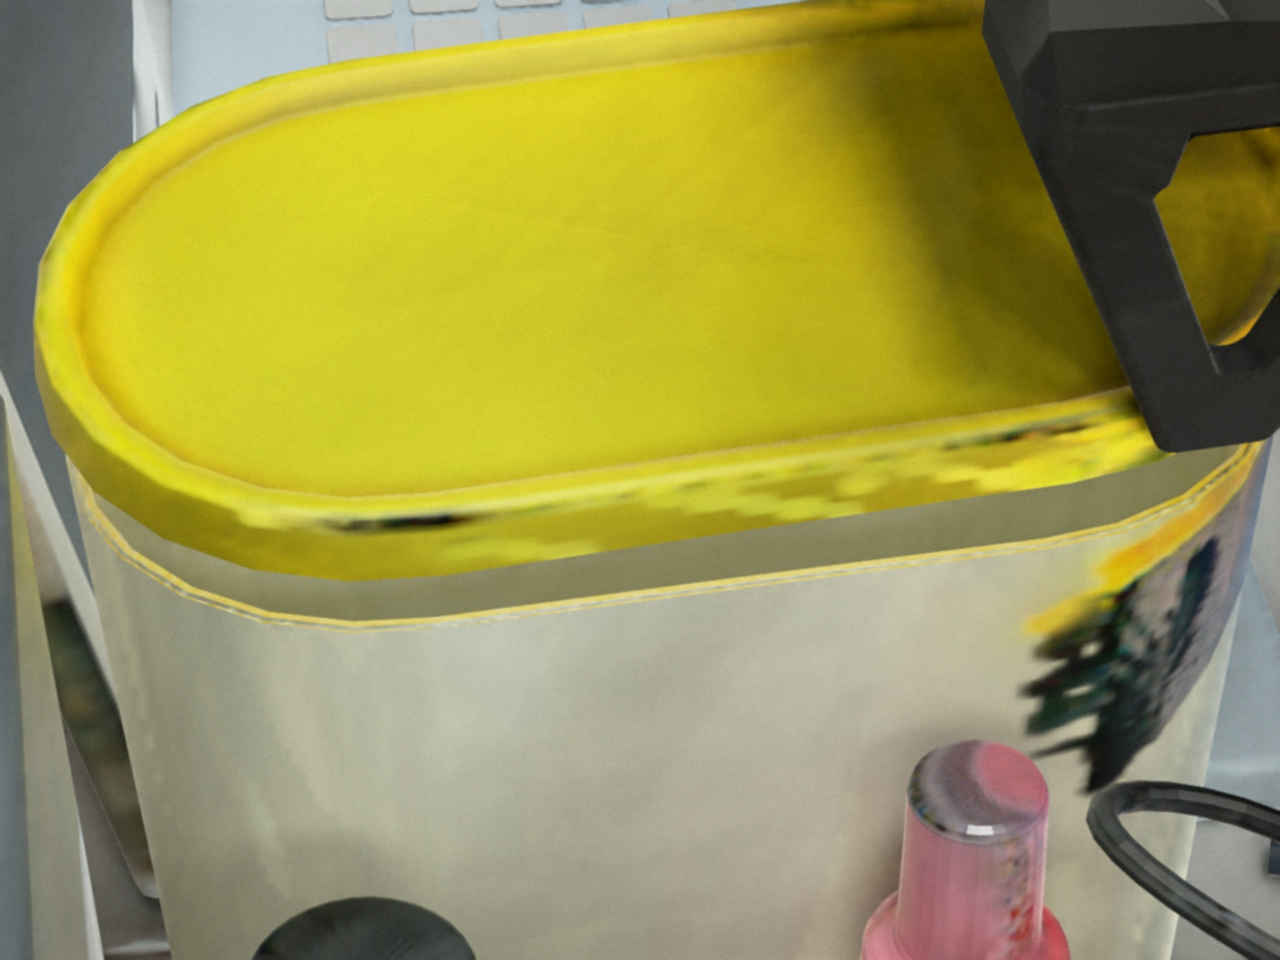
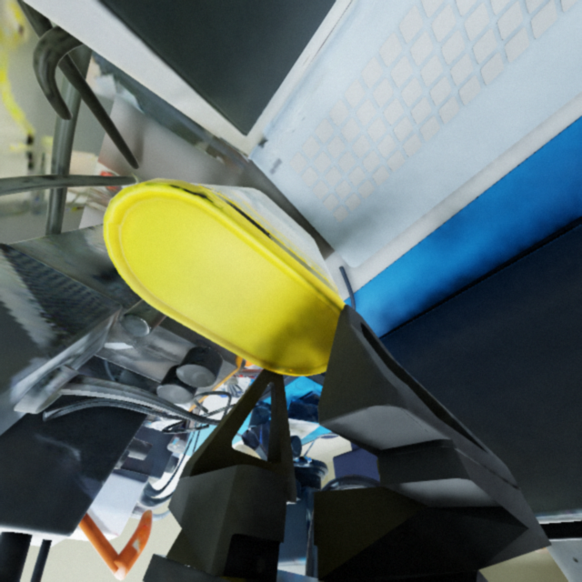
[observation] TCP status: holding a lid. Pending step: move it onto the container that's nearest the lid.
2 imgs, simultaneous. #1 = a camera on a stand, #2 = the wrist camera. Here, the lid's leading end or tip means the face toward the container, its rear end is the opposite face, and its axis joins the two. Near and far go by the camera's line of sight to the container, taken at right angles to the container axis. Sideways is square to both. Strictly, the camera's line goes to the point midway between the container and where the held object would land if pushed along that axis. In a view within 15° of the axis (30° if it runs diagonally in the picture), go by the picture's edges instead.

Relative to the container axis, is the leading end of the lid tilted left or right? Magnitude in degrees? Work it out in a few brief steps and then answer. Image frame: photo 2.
Leading end at (246, 299)
10 mm back along its center line: (242, 308)
If it were straight, that would be at (243, 307)
The difference has a component of 0.7 px left
At about 1.63 px/mm, that's 0.7 / 1.63 = 0.4 mm
Its rear end leans asin(0.4 / 10) = 2° that way, so its leading end points right
So: Right, 2 degrees
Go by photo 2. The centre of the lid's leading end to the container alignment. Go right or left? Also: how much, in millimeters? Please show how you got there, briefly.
Leading end at (246, 299), container at (251, 286)
Gap along the axis ≈ 15.2 mm
Pushed straight on, it lands at (251, 287)
Its miss has a component of 0.6 px right
Scale that way ≈ 1.38 px/mm
Offset = 0.6 / 1.38 = 0.4 mm
So: Left, 0.4 mm
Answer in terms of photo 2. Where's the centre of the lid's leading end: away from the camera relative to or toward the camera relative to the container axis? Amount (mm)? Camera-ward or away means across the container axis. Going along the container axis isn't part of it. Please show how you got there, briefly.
Photo 2: leading end at (246, 299), container at (251, 286)
Photo 1: leading end at (686, 292), container at (679, 381)
Let g be the gap along the axis, d the offset away from photo 2's camera, and s the offset to the right in photo 2
s ≈ 0.4 mm
In photo 2 it looks 9.1 mm out along the axis: 0.53 g + 0.85 d = 9.1
In photo 1 it looks 11.4 mm out along the axis: 0.78 g - 0.56 d + 0.27 s = 11.4
Solving: g = 15.3 mm, d = 1.2 mm
So: Away, 1.2 mm
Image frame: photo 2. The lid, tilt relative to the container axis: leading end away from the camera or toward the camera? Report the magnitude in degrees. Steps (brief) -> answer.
If it were straight, the lid would be seen about 36° from end-on
It's seen about 41° from end-on
Its rear end leans 41 - 36 = 5° away from the camera, so its leading end points toward the camera
So: Toward, 5 degrees
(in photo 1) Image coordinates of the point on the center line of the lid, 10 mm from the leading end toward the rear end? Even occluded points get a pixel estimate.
(686, 233)
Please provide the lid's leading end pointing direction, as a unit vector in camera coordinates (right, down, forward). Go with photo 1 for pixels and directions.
[0.01, 0.70, 0.71]
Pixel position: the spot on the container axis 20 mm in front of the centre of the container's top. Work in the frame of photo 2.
(245, 301)
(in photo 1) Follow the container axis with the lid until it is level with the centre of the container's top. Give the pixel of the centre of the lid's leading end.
(686, 385)
